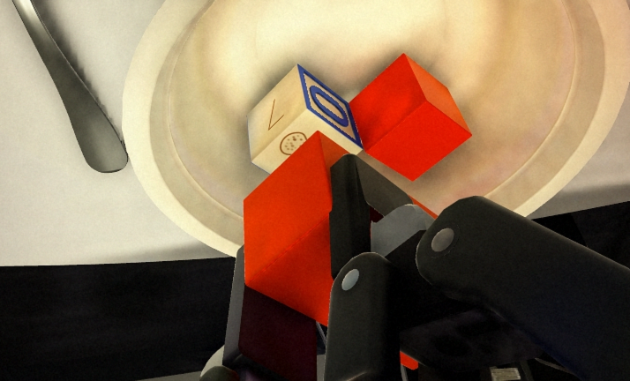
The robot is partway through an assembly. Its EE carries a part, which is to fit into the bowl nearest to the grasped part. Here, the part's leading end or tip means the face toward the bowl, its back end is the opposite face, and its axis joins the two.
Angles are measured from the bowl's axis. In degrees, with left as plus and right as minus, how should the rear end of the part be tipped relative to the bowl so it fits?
+2°
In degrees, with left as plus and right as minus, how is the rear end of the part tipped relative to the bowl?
-2°
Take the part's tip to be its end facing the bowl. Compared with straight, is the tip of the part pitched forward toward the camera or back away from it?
The tip is pitched back away from the camera.
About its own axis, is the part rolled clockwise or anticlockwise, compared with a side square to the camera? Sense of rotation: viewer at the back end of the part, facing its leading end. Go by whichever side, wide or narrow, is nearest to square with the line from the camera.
Anticlockwise
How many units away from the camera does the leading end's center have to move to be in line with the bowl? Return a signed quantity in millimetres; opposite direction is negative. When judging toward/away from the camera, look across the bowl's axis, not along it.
7.1
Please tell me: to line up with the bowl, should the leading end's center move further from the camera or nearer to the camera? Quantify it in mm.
Further, 7.1 mm
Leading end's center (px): [358, 218]
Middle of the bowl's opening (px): [375, 141]
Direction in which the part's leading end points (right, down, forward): [-0.07, -0.65, 0.76]
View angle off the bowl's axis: 46°
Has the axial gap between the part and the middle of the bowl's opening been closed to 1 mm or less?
No
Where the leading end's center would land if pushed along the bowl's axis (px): [342, 132]
